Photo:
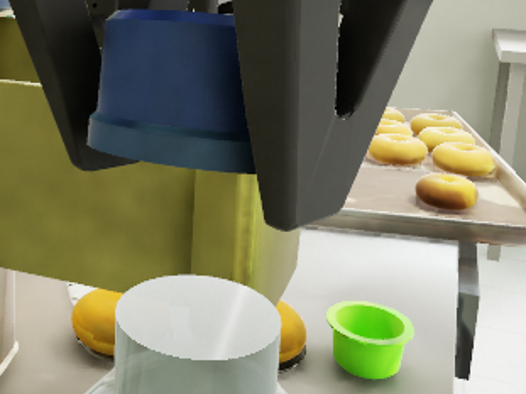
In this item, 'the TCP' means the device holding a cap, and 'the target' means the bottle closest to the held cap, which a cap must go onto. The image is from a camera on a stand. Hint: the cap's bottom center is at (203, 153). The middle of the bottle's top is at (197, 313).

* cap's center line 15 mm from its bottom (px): (213, 54)
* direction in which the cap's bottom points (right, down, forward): [-0.10, 0.99, 0.03]
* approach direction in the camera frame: [-0.02, 0.98, 0.20]
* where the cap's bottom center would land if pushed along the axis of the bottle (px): (196, 313)
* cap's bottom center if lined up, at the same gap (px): (204, 153)
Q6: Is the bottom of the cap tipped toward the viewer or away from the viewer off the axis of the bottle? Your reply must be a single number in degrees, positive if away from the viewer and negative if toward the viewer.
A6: -10
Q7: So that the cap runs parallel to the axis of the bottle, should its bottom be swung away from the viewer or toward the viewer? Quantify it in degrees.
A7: 10 deg away
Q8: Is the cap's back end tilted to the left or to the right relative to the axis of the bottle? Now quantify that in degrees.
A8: 3 deg right
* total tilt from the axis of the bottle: 11 deg
